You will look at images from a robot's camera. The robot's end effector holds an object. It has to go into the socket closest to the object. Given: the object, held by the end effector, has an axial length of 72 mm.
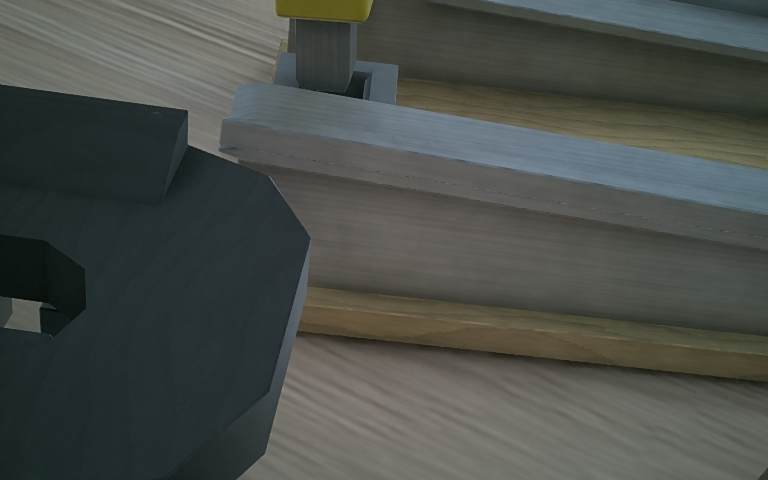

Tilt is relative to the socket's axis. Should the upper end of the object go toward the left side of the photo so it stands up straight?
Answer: No
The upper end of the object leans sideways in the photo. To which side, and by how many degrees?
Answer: Left, 4°
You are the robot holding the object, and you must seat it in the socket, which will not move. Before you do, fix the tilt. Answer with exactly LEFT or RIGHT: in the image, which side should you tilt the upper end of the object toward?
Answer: RIGHT
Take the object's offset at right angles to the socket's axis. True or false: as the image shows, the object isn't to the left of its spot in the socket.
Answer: False
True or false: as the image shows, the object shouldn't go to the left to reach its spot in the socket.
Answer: True
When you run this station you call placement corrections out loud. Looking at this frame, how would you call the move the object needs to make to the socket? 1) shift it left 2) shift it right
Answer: 2
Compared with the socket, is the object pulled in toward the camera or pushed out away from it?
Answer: Pulled in
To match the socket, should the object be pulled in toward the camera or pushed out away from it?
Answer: Pushed out
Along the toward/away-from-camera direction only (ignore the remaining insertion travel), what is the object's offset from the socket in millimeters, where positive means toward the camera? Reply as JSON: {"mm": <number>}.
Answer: {"mm": 1.9}
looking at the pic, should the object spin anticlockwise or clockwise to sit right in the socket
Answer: anticlockwise
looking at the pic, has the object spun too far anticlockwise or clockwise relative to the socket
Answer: clockwise
